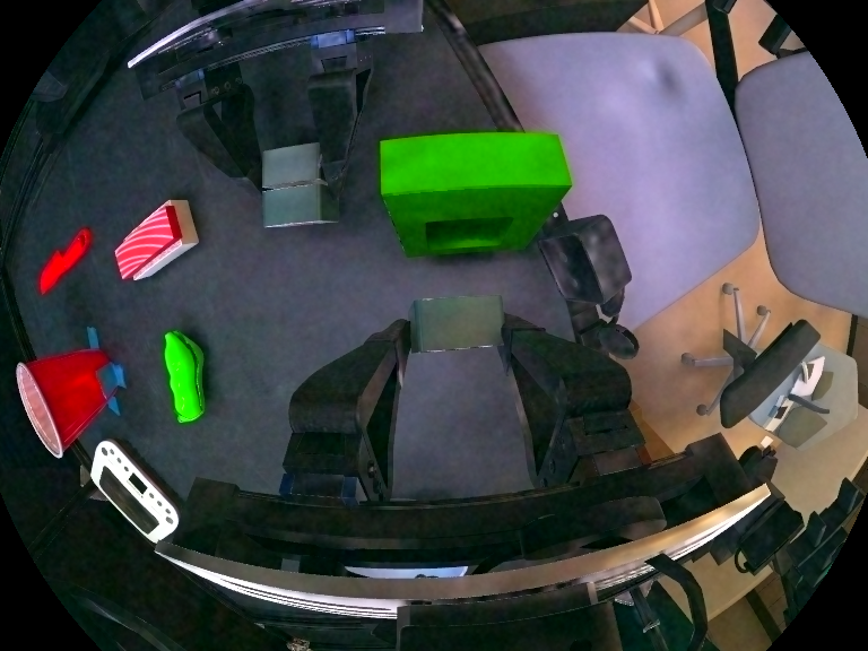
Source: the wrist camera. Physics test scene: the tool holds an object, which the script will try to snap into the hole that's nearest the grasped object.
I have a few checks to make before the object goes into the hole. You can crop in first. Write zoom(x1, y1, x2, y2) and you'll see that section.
zoom(350, 180, 560, 390)
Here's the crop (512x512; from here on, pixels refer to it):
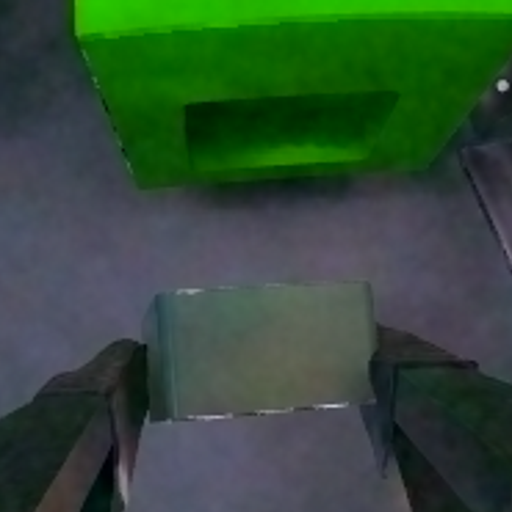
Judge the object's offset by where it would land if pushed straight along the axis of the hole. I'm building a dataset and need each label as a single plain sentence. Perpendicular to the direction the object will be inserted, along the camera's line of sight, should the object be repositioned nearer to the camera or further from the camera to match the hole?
It should be repositioned nearer to the camera.
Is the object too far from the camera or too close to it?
Too far from the camera, by 2 mm.
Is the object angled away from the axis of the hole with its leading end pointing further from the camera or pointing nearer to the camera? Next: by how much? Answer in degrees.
0°
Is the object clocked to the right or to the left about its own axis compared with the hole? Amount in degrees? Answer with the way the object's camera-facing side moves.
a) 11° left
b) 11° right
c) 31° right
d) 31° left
b
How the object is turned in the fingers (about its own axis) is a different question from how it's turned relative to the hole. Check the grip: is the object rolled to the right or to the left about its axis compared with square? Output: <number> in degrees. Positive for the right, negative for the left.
10
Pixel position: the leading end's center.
[246, 301]
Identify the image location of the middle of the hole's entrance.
[285, 134]
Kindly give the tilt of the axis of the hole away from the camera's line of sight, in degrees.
70
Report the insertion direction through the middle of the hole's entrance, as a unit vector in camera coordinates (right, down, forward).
[-0.08, -0.99, 0.08]
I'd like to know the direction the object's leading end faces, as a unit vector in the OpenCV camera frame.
[-0.09, -0.99, 0.08]
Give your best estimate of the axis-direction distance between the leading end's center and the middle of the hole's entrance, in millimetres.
31
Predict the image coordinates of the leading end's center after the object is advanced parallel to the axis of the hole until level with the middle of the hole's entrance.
[231, 143]
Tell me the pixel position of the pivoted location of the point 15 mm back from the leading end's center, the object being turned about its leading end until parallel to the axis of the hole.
[253, 381]
